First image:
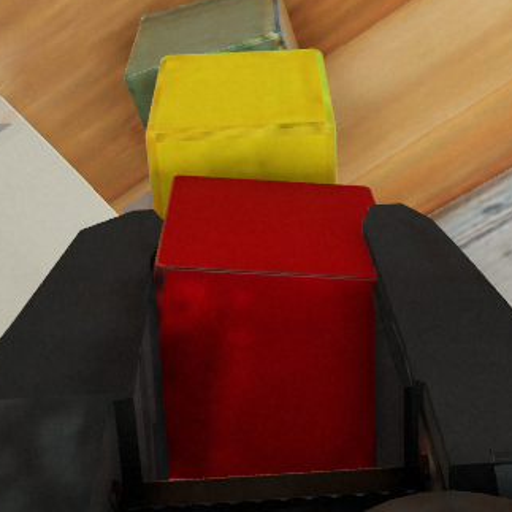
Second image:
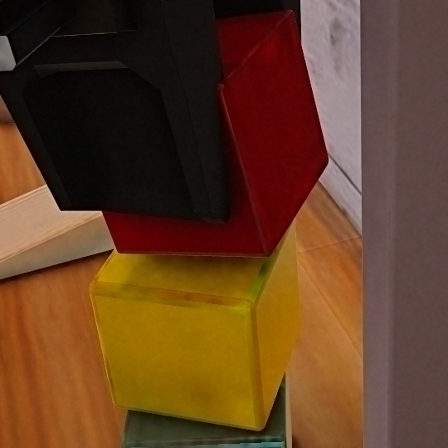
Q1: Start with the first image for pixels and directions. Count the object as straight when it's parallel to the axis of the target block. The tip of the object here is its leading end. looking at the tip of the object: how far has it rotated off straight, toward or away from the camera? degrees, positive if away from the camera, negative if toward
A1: +11°
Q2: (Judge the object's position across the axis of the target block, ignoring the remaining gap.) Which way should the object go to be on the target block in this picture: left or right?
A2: left
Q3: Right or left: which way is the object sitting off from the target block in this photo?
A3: right
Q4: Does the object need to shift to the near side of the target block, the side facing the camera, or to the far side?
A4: near
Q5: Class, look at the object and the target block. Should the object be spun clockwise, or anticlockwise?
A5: anticlockwise
